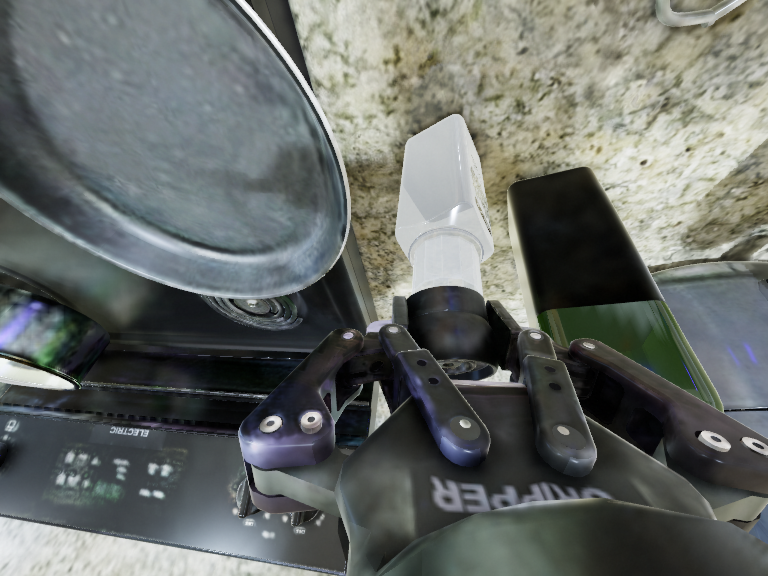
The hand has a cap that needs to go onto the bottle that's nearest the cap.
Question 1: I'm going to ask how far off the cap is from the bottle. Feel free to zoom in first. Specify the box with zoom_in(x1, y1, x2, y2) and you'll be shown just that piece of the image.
zoom_in(360, 260, 520, 420)
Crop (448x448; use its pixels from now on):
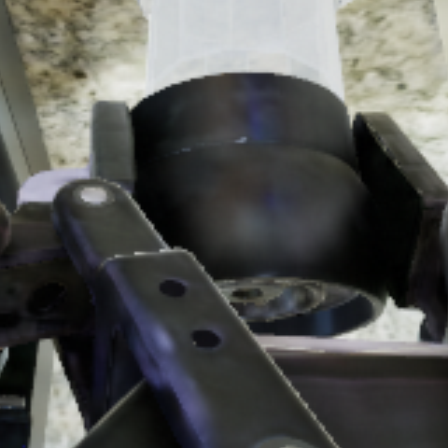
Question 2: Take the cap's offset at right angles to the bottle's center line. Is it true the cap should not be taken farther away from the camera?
Yes
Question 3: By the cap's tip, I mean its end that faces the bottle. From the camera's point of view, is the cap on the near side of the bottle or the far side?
The far side.
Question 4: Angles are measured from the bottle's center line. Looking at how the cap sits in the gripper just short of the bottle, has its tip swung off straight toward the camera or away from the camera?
Its tip has swung 6° toward the camera.
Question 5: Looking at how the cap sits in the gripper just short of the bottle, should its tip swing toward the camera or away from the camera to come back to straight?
Its tip should swing 6° away from the camera.
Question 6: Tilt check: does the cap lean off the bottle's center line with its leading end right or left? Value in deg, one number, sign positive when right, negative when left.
-4
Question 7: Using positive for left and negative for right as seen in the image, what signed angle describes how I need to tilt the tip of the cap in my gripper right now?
-4°
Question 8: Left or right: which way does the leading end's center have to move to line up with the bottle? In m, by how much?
0.0019 m right
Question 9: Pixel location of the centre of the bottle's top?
(240, 106)
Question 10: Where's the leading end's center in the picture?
(231, 130)
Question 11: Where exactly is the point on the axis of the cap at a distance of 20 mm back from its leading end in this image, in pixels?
(240, 220)
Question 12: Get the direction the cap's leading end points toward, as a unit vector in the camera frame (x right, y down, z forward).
[0.02, -0.85, 0.52]
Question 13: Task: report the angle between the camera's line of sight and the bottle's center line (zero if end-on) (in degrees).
55
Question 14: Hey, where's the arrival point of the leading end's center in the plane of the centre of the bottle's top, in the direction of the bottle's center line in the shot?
(231, 111)
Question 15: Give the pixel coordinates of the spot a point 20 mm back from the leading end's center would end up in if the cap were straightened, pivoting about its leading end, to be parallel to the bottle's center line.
(233, 215)
